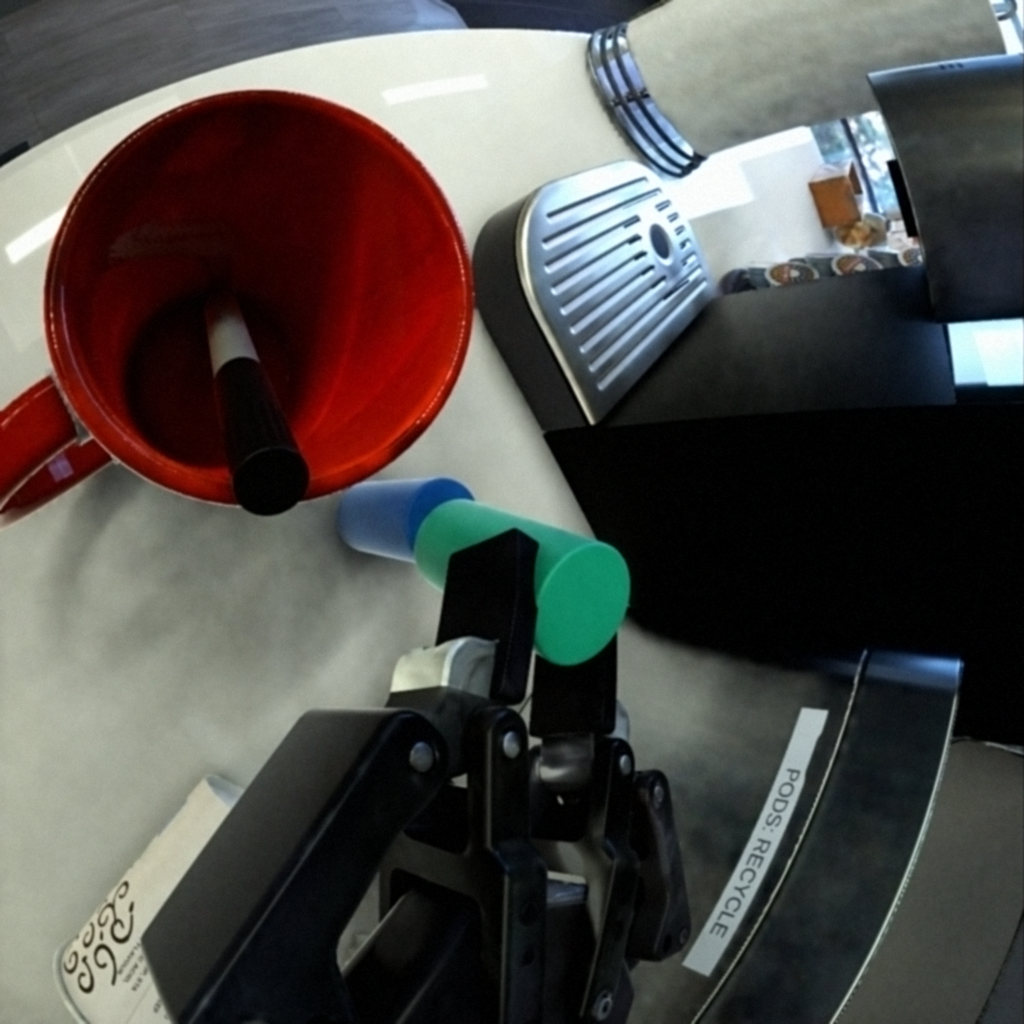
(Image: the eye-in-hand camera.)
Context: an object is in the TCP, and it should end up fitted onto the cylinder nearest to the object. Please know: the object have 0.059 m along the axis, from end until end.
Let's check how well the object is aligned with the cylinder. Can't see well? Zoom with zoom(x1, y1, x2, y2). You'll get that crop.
zoom(330, 350, 720, 740)
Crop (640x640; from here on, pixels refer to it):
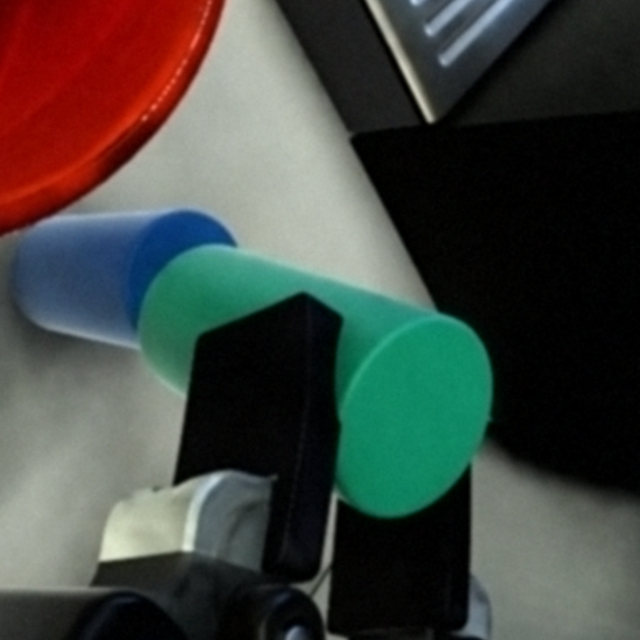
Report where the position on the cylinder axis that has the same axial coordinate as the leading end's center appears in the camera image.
(216, 285)
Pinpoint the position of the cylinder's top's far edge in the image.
(247, 290)
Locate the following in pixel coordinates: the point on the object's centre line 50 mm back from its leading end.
(378, 402)
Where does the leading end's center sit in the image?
(207, 320)
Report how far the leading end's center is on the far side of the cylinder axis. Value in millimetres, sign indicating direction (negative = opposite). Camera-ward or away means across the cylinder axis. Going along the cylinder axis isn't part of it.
-1.4
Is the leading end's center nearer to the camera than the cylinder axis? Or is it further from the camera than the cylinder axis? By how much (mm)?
Nearer, 1.4 mm
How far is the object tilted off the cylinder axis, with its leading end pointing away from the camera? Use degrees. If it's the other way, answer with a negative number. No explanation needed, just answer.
+4.6
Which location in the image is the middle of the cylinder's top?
(189, 283)
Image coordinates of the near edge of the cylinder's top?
(124, 275)
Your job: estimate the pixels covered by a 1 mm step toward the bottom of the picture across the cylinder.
5.0
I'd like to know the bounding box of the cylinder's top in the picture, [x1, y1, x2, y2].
[125, 209, 247, 356]
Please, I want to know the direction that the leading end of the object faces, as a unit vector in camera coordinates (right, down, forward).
[-0.57, -0.18, 0.80]
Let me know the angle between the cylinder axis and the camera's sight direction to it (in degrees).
34.0°
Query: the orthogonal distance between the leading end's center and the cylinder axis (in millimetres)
6.8 mm
